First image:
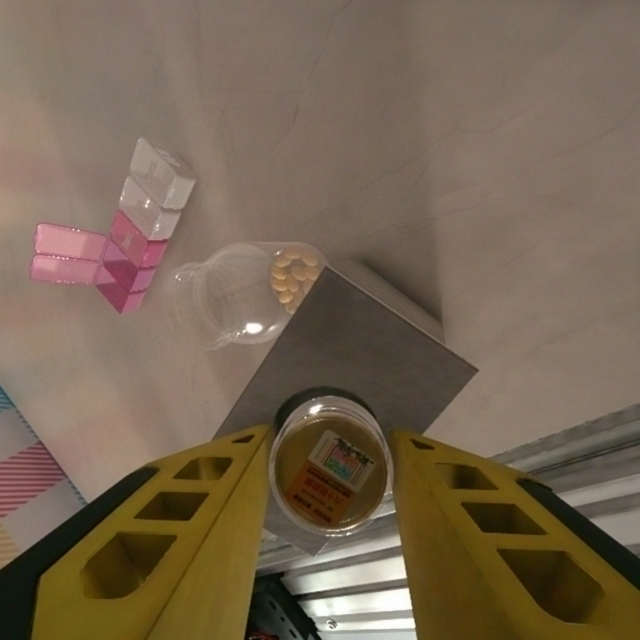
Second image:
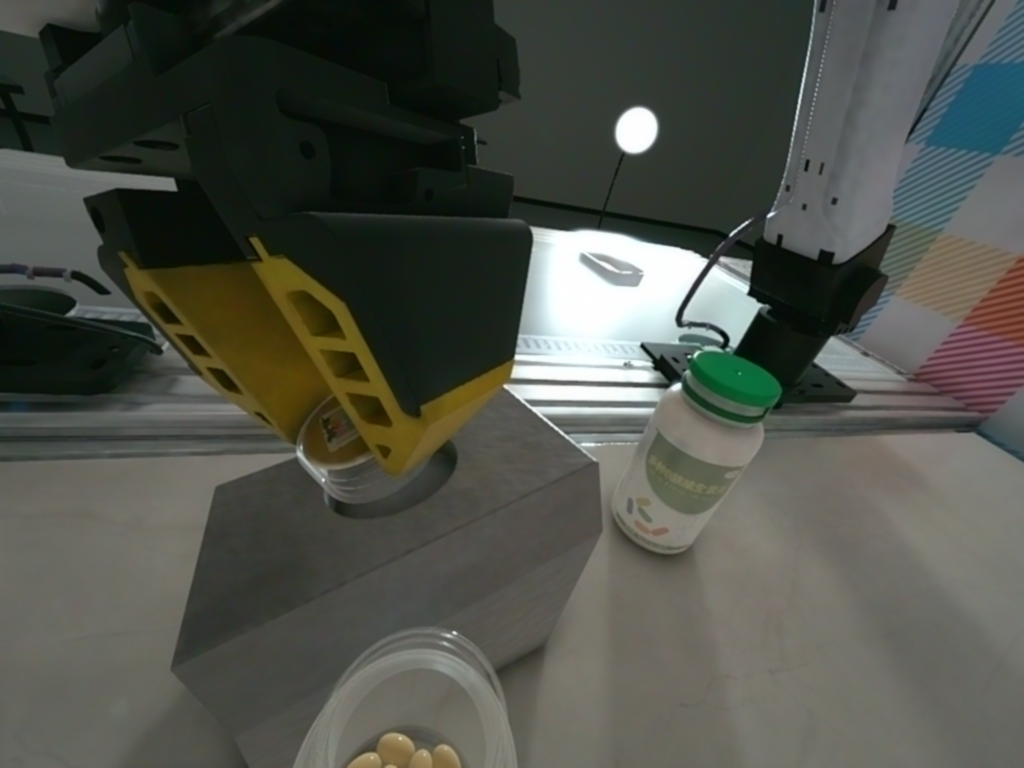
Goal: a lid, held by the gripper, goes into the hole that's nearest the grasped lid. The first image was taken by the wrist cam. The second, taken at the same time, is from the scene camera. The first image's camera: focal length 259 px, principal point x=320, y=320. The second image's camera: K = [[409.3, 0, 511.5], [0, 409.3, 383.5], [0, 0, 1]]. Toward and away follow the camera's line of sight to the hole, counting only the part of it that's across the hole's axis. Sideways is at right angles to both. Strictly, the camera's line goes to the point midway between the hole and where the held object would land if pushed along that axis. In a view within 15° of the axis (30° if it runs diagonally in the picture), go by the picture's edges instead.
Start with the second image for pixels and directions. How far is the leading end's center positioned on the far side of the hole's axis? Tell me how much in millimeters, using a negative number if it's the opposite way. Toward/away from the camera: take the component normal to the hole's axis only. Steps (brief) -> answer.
The second image: leading end at x=381, y=448, hole at x=392, y=468
The first image: leading end at x=331, y=450, hole at x=325, y=436
Let g be the gap along the axis, d the offset away from the second image's camera, and s the offset to the right in the second image
s ≈ -1.2 mm
In the second image it looks 7.3 mm out along the axis: 0.83 g + 0.56 d = 7.3
In the first image it looks 2.4 mm across the axis (right is positive): 0.84 d - 0.54 s = 2.4
Solving: g = 7.4 mm, d = 2.1 mm
Answer: 2.1
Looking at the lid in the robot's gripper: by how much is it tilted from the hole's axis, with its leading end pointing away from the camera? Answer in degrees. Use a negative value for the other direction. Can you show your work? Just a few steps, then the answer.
Leading end at x=381, y=448
10 mm back along its center line: x=366, y=428
If it were straight, that would be at x=371, y=422
The difference has a component of 2.7 px closer to the camera
At about 1.54 px/mm, that's 2.7 / 1.54 = 1.8 mm
Its rear end leans asin(1.8 / 10) = 10° that way, so its leading end points farther from the camera
Answer: 10
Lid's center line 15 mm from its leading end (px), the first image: x=330, y=471
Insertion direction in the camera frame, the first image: [0.05, -0.21, 0.98]
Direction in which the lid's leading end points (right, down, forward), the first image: [0.07, 0.06, 1.00]
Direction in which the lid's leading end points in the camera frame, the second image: [0.25, 0.71, 0.65]
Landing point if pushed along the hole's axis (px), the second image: x=387, y=466
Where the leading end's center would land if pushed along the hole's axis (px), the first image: x=331, y=437
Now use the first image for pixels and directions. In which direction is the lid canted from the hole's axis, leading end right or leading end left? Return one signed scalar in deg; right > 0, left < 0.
1
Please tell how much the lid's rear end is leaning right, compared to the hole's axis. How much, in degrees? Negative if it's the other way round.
-1
